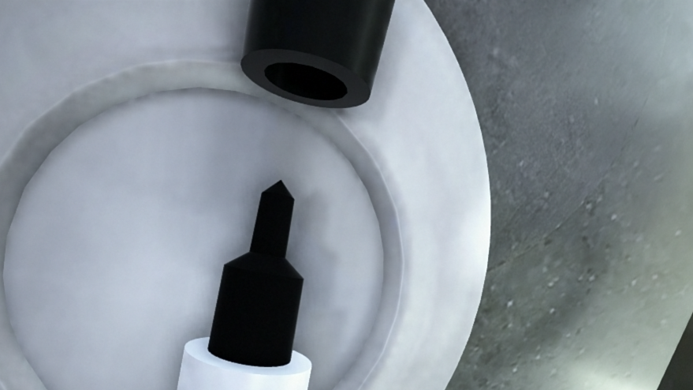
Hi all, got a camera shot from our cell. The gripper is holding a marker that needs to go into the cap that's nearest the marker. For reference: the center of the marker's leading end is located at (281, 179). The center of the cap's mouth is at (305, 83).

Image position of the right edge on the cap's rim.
(346, 93)

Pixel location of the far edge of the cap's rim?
(302, 97)

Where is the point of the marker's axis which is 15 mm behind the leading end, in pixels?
(258, 304)

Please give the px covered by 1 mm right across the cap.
8.1

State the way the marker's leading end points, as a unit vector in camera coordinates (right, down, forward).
[0.18, -0.98, -0.04]

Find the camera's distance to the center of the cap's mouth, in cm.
5.2 cm

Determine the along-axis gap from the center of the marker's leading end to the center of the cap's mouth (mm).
13

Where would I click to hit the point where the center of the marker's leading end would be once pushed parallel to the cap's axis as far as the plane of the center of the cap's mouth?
(303, 67)

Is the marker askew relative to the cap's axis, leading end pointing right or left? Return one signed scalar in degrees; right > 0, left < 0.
-1

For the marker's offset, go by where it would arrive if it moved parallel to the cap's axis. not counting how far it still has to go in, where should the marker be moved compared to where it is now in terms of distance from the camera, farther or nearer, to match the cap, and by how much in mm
farther, 4 mm

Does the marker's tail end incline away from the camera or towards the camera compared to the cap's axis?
towards

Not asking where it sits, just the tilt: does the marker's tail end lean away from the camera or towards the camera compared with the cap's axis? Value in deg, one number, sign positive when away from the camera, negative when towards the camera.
-6

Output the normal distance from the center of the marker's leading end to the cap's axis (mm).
4
